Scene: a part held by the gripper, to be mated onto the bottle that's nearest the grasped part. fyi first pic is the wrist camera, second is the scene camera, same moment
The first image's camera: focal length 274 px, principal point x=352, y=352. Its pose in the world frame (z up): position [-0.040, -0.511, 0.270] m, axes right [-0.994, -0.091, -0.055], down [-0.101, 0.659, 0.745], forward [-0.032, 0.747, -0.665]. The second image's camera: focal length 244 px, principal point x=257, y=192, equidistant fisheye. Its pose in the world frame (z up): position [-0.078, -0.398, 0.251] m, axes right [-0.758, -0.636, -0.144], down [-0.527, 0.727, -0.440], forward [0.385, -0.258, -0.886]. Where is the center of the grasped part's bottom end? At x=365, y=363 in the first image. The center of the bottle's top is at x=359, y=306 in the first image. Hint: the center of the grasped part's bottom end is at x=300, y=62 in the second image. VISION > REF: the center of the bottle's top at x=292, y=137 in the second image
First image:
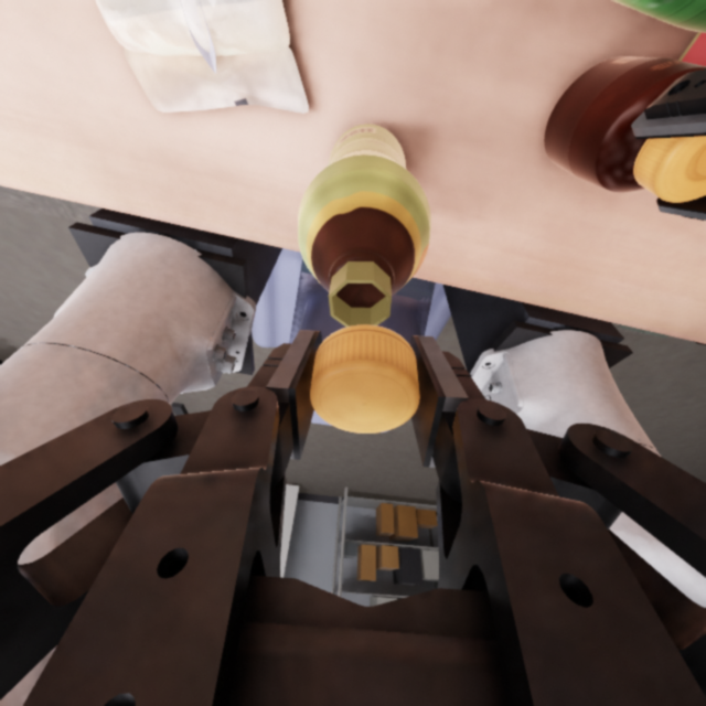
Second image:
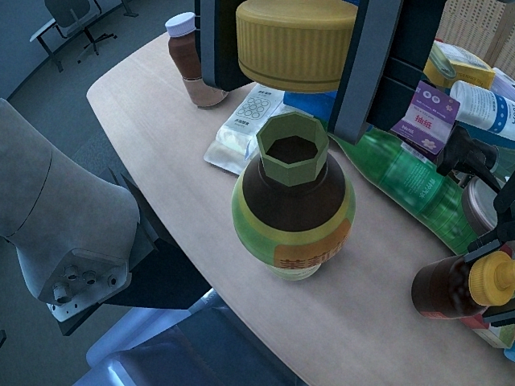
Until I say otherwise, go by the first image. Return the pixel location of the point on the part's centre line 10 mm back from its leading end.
x=364, y=387
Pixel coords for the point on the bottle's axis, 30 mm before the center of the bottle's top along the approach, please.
x=356, y=364
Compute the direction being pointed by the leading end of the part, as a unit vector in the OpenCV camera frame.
[0.05, -0.65, 0.76]
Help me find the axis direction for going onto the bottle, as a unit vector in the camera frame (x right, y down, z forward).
[0.05, -0.75, 0.66]
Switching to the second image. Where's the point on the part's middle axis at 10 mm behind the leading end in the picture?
x=301, y=27
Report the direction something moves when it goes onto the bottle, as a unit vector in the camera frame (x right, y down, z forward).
[0.14, 0.44, 0.89]
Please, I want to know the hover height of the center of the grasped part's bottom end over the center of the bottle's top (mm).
31
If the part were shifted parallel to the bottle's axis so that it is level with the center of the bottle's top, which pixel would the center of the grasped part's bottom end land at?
x=301, y=136
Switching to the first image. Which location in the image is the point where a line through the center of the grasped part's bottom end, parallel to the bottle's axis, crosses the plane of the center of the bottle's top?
x=367, y=302
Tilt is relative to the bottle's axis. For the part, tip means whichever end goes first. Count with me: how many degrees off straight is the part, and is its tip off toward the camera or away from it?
7.6 degrees, away from the camera.
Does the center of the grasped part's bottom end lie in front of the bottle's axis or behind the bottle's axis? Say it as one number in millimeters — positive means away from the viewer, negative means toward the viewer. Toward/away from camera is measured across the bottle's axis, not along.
-2
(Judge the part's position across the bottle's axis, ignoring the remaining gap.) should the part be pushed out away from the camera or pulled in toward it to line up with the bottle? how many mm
pushed out away from the camera, 2 mm
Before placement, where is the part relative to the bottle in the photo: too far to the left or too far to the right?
It's too far to the right.
